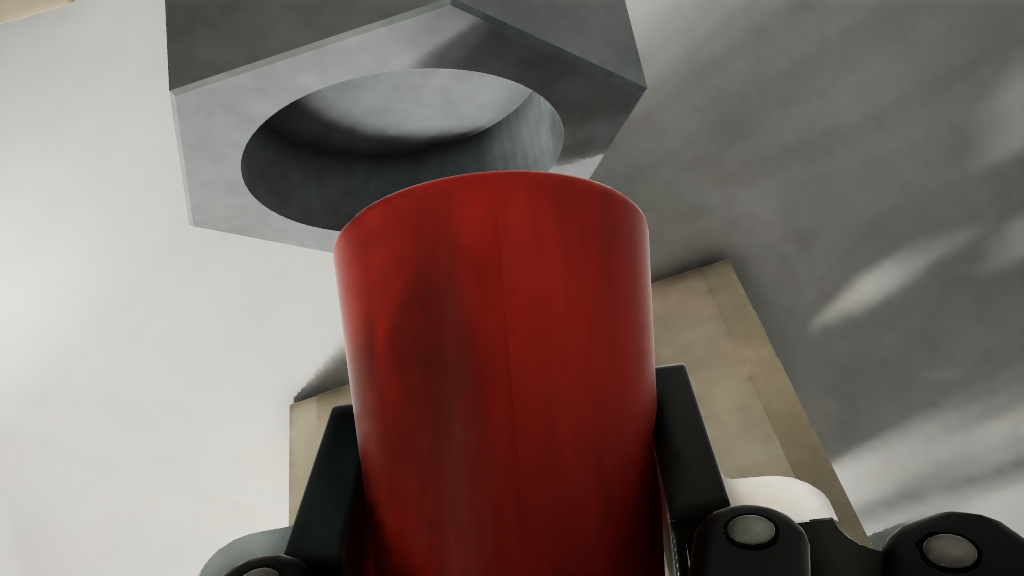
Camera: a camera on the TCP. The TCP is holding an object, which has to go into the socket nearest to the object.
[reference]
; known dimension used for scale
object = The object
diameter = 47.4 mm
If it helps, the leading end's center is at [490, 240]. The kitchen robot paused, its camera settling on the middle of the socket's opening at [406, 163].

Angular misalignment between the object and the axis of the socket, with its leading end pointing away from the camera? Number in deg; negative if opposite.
0.2
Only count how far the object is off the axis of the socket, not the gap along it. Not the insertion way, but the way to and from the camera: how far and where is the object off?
7.8 mm too close to the camera
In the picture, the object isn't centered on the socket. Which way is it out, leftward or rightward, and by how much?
Rightward, 11.3 mm
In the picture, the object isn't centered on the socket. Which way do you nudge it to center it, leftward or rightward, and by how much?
Leftward, 11.3 mm
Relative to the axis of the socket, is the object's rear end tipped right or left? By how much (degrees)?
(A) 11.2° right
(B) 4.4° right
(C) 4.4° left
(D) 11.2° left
C
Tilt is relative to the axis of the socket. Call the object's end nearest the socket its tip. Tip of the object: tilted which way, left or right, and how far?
4.4° to the right
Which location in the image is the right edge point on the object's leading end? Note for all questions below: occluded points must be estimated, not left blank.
[644, 227]
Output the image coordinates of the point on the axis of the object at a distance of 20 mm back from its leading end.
[502, 366]
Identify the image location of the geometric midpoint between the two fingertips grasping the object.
[517, 434]
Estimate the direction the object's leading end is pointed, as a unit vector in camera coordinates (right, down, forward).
[-0.09, -0.93, 0.36]
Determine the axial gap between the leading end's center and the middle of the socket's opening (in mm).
19.8
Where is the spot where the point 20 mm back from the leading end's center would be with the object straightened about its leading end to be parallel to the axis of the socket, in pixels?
[512, 365]
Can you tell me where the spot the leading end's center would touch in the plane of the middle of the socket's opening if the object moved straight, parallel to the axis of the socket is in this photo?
[471, 128]
